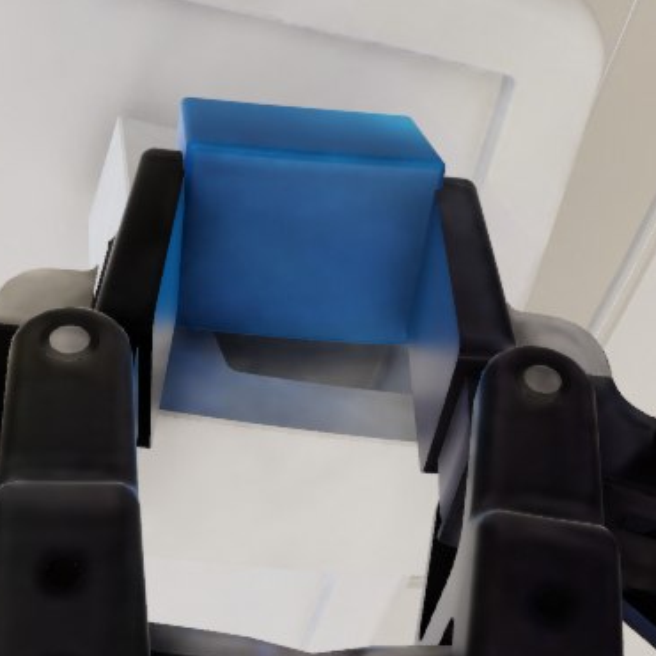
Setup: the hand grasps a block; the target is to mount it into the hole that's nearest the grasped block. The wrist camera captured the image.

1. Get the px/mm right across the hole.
6.5
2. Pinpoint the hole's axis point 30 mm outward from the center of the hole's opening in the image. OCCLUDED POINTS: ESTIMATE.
(394, 179)
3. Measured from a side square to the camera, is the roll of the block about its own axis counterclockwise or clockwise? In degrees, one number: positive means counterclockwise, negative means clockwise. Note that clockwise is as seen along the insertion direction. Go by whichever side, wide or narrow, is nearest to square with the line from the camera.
5.6
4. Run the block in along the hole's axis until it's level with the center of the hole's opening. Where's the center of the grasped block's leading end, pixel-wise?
(272, 335)
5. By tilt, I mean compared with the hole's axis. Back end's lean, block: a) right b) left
b
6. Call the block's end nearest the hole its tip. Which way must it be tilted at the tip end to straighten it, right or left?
left
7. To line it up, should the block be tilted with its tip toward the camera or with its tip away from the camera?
Tilt it 6.0° with its tip toward the camera.
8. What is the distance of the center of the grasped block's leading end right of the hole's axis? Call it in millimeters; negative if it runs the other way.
-8.0
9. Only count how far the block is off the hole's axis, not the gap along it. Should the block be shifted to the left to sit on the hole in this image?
No
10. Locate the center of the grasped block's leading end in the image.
(283, 308)
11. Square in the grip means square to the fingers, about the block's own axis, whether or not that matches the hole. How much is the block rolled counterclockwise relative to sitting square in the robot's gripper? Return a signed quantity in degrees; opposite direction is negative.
2.1
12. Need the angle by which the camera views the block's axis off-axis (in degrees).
56.7°
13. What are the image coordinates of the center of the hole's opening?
(323, 350)
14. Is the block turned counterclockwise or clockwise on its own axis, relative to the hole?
Clockwise
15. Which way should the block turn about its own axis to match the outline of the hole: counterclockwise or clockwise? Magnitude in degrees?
Counterclockwise, 10.2°
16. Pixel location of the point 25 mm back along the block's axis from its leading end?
(304, 158)
